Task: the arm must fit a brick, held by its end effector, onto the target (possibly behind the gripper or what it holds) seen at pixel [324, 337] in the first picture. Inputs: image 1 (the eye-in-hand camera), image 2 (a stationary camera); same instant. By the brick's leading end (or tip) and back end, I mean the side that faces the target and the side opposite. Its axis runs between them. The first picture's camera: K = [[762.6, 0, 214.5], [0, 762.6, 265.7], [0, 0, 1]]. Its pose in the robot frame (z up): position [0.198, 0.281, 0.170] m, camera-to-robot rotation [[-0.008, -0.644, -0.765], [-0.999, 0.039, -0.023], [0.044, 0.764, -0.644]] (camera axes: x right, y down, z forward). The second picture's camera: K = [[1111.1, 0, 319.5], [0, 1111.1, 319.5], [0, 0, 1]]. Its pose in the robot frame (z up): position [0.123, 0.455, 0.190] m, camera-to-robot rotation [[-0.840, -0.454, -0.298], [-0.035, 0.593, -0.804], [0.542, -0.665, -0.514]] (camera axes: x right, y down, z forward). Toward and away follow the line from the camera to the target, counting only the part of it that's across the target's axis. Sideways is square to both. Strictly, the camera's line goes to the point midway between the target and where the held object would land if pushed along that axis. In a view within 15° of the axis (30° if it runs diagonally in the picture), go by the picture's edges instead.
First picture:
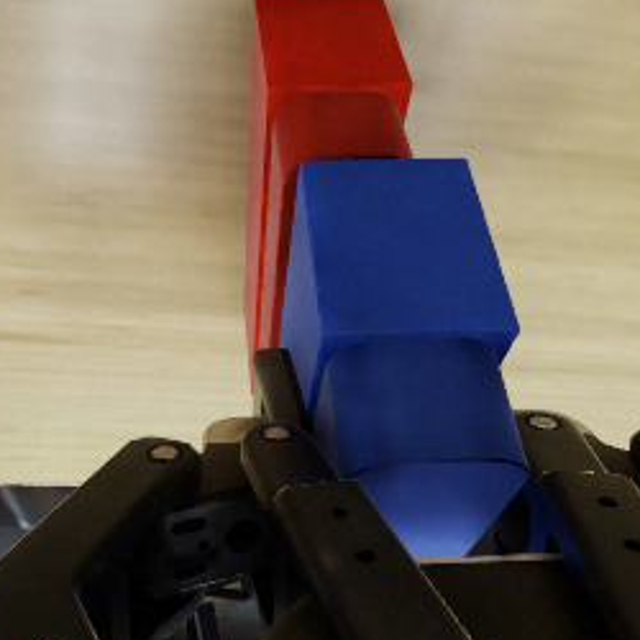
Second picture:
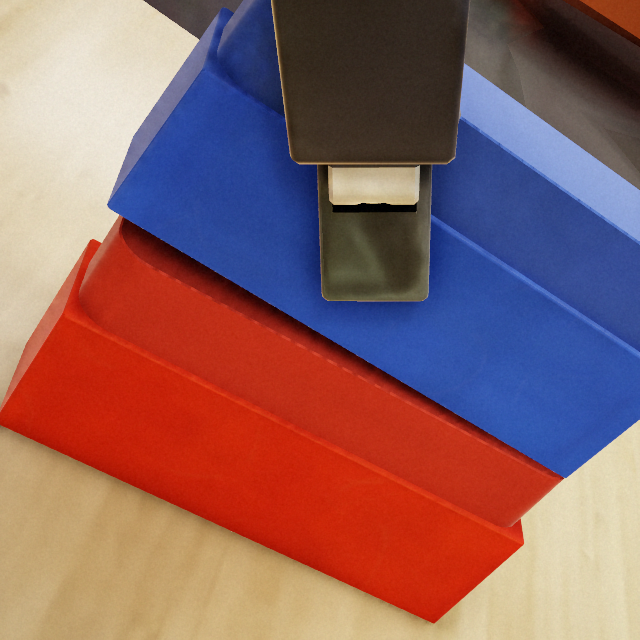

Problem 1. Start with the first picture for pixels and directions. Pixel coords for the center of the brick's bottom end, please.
(341, 340)
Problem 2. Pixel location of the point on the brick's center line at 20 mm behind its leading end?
(351, 413)
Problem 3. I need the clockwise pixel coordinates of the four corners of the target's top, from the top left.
(283, 157), (429, 152), (349, 446), (259, 450)
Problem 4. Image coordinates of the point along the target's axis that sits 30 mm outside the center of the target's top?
(342, 443)
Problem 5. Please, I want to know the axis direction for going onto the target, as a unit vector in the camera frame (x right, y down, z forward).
[-0.04, -0.76, 0.64]
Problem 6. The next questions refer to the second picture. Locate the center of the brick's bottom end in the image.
(356, 312)
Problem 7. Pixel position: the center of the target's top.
(361, 339)
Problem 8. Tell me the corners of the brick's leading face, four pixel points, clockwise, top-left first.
(133, 134), (552, 394), (567, 480), (105, 207)
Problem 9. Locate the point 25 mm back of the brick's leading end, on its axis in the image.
(424, 241)
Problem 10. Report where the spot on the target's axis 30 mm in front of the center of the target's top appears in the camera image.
(438, 249)
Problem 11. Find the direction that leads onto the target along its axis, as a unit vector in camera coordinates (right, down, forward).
[-0.54, 0.66, 0.51]
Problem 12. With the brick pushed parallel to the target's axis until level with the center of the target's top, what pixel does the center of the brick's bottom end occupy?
(348, 323)
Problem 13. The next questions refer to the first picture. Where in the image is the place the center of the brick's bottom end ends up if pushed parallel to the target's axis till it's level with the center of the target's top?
(338, 328)
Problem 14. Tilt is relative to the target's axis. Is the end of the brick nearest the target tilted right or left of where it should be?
right
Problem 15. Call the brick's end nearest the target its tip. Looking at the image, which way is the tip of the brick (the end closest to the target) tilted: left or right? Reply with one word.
right
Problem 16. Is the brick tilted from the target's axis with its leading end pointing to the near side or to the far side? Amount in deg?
near side, 2°
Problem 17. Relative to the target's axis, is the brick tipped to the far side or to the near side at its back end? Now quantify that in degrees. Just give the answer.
far side, 2°
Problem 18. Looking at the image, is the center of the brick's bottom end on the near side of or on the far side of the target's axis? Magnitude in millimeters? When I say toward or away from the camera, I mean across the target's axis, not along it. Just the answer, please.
near side, 3.0 mm
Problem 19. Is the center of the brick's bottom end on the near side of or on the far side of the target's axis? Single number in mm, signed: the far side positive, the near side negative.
-3.0
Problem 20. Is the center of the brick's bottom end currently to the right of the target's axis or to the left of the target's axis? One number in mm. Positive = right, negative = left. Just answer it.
+4.0
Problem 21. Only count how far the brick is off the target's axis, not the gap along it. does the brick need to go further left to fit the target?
yes
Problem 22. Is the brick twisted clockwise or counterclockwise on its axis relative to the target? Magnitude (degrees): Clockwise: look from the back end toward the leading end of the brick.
0°
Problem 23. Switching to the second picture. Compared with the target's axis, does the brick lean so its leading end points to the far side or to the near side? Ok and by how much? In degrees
0°
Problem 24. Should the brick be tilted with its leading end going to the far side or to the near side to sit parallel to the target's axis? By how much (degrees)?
0°
